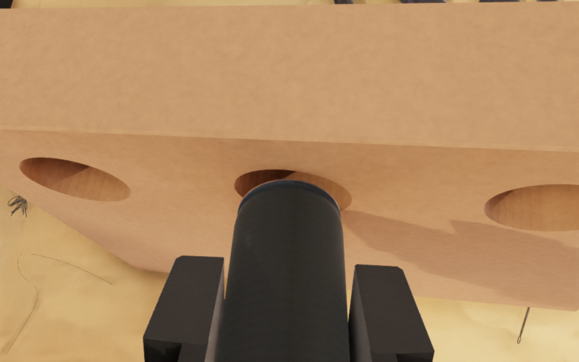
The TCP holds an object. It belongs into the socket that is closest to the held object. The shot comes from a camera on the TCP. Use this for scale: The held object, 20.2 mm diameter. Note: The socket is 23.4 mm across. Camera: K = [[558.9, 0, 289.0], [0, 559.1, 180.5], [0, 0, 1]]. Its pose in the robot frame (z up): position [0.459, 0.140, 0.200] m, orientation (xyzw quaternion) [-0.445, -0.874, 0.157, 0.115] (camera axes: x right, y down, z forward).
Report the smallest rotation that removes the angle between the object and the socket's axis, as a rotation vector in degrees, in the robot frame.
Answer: [-11, 21, -4]

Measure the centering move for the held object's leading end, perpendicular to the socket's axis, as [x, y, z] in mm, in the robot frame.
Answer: [-0.1, 0.1, -1.9]

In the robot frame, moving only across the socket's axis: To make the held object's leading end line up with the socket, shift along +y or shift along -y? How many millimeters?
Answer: +y, 0.1 mm

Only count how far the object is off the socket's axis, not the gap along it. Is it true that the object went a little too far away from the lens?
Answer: No

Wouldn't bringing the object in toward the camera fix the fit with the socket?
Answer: No

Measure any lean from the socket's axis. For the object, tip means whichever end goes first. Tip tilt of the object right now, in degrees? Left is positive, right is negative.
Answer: +4°

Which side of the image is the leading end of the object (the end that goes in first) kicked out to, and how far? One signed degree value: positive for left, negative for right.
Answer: 4°

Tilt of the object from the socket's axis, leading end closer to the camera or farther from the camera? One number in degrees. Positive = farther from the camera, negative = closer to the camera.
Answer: +24

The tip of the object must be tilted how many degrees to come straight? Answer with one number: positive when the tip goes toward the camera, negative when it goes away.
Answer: +24°

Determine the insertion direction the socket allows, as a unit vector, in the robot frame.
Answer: [-0.89, -0.46, 0.00]

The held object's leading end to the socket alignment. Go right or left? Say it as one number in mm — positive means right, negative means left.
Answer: +0.1
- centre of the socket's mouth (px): (292, 194)
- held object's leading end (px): (289, 215)
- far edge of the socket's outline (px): (289, 213)
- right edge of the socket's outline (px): (351, 202)
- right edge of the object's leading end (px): (339, 219)
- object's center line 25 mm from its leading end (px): (284, 331)
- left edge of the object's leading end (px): (237, 210)
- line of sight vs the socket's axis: 69°
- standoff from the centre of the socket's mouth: 5.1 mm
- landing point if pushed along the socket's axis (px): (292, 190)
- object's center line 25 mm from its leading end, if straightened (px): (269, 350)
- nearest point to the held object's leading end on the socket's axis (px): (289, 218)
